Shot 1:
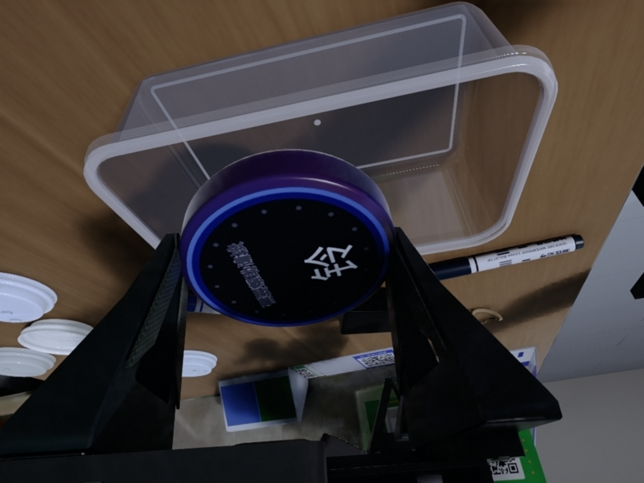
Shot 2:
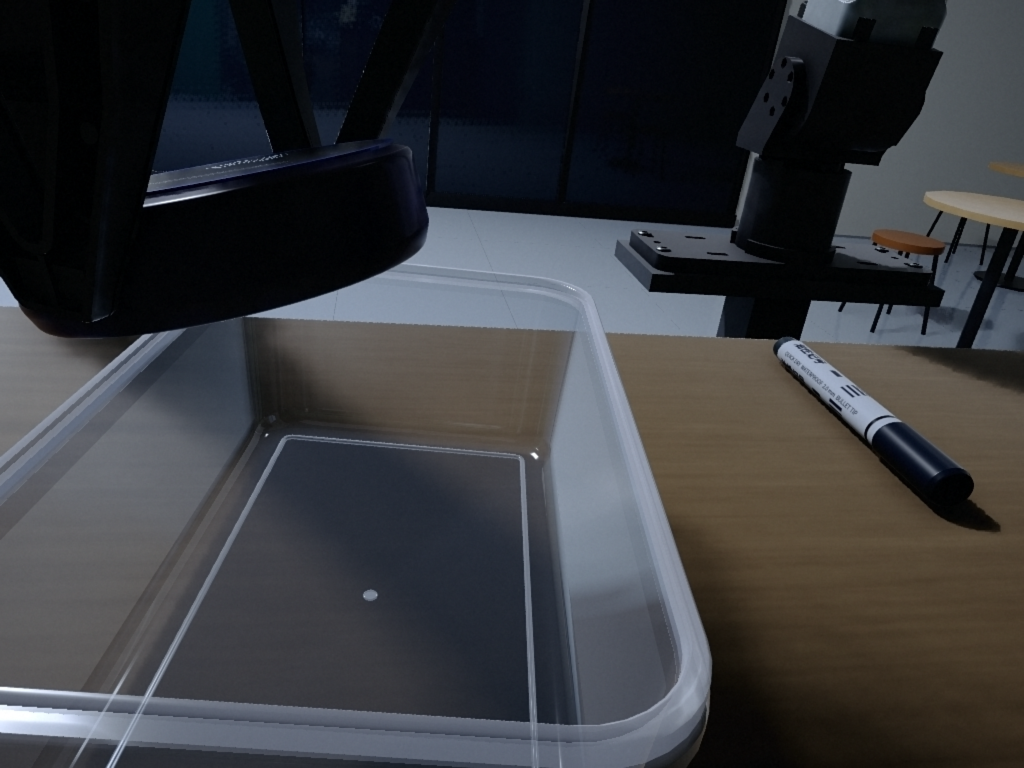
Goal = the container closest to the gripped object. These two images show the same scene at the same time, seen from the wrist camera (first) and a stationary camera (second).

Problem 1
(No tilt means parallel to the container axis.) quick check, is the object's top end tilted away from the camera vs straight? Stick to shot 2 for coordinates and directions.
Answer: yes
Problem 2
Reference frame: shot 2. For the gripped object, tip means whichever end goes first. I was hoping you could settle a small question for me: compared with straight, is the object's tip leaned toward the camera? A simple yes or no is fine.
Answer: Yes
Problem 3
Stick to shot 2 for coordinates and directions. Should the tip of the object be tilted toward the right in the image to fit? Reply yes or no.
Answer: no
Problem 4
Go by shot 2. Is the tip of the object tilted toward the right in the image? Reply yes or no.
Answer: yes
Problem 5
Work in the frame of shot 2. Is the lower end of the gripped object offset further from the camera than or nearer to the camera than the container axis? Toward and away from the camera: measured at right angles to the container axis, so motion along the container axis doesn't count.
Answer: Nearer
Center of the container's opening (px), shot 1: (326, 210)
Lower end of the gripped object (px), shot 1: (288, 232)
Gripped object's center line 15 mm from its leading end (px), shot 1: (289, 256)
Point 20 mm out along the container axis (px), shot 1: (329, 243)
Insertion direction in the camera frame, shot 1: [-0.07, -0.83, 0.55]
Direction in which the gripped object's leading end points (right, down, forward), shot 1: [-0.09, -0.66, 0.75]
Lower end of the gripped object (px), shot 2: (246, 274)
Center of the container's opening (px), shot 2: (377, 380)
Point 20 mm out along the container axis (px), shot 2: (380, 301)
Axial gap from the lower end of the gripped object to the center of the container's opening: 28 mm
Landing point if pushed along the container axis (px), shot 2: (251, 394)
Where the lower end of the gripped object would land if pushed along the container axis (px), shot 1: (287, 181)
